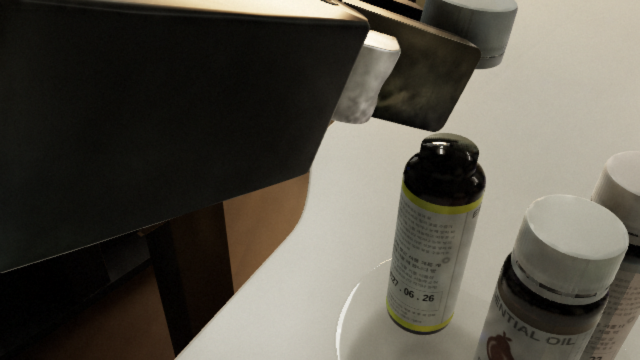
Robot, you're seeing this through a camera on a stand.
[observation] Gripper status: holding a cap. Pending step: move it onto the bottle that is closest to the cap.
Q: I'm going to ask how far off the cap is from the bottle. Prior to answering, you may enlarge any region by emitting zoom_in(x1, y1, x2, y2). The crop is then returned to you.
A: zoom_in(300, 0, 590, 290)
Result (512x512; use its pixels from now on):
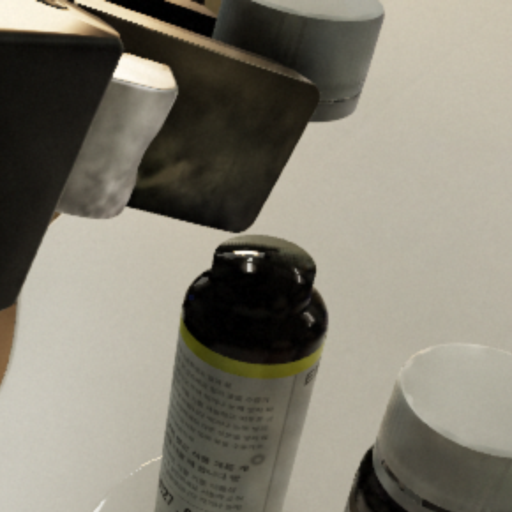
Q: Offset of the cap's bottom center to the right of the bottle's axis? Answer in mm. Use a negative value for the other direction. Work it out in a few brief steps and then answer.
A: Bottom at (279, 90), bottle at (264, 262)
Gap along the axis ≈ 28.7 mm
Pushed straight on, it lands at (248, 260)
Its miss has a component of 16.2 px left
Scale that way ≈ 6.48 px/mm
Offset = 16.2 / 6.48 = 2.5 mm
So: -2.5
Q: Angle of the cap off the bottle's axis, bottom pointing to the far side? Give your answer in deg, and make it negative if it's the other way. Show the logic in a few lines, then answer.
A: If it were straight, the cap would be seen about 66° from end-on
It's seen about 70° from end-on
Its top leans 70 - 66 = 4° to the far side, so its bottom points to the near side
So: -4
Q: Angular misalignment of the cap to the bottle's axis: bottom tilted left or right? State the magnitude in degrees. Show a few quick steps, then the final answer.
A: Bottom at (279, 90)
10 mm back along its center line: (298, 20)
If it were straight, that would be at (291, 21)
The difference has a component of 6.6 px right
At about 7.64 px/mm, that's 6.6 / 7.64 = 0.9 mm
Its top leans asin(0.9 / 10) = 5° that way, so its bottom points left
So: Left, 5°
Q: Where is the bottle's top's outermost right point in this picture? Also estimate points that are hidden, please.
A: (316, 270)
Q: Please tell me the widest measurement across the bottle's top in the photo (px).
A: 104 px
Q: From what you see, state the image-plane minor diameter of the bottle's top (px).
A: 56 px
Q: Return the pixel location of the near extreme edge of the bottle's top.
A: (259, 291)
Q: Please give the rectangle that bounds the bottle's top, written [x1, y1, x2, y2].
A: [214, 234, 316, 292]
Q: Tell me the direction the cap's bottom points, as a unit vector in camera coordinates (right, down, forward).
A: [-0.12, 0.81, 0.57]
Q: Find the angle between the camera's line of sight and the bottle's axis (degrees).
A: 57°
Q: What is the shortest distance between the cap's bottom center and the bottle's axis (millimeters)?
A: 2.5 mm
